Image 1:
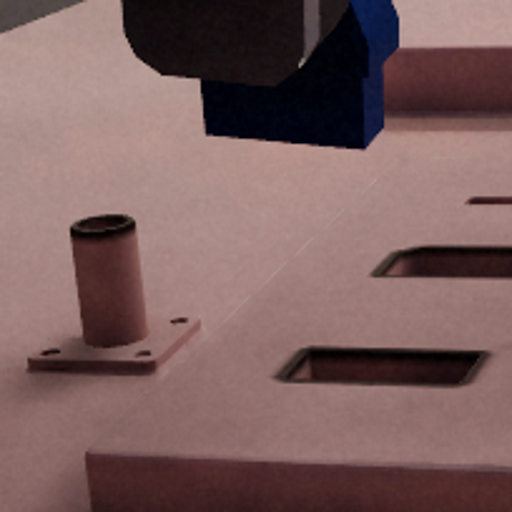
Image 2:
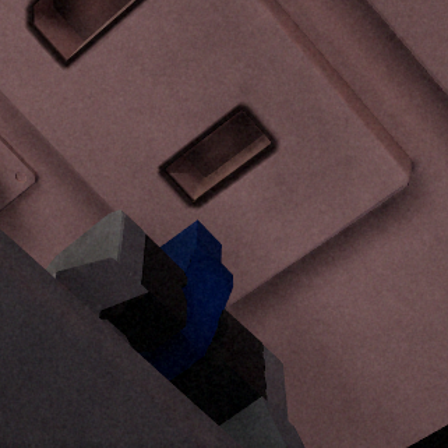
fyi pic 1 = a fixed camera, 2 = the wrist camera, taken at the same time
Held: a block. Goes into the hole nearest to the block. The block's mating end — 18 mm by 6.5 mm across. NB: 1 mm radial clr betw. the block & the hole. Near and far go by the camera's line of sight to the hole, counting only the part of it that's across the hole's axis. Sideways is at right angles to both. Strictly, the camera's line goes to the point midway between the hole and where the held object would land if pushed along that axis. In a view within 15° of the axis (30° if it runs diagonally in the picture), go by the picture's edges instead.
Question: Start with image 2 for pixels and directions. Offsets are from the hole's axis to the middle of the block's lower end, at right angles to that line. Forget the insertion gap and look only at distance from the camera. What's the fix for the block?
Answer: Move it toward the camera.

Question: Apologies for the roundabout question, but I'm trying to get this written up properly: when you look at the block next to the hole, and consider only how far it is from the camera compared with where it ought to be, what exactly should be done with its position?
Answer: Move it closer to the camera

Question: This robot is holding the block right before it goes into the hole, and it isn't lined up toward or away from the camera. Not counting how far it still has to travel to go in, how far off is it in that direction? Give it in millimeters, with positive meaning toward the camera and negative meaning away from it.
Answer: -7.3 mm

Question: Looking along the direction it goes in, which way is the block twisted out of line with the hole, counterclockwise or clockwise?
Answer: It's twisted 2° clockwise out of line.

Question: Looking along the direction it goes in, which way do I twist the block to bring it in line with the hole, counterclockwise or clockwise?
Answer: Twist it 2° counterclockwise.

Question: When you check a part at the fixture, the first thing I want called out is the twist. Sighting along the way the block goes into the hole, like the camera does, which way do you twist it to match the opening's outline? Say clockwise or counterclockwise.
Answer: counterclockwise

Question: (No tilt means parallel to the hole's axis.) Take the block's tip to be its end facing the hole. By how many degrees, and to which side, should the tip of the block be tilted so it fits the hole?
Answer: 11° to the right

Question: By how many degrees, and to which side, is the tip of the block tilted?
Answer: 11° to the left

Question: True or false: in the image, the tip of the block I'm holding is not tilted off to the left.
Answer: False
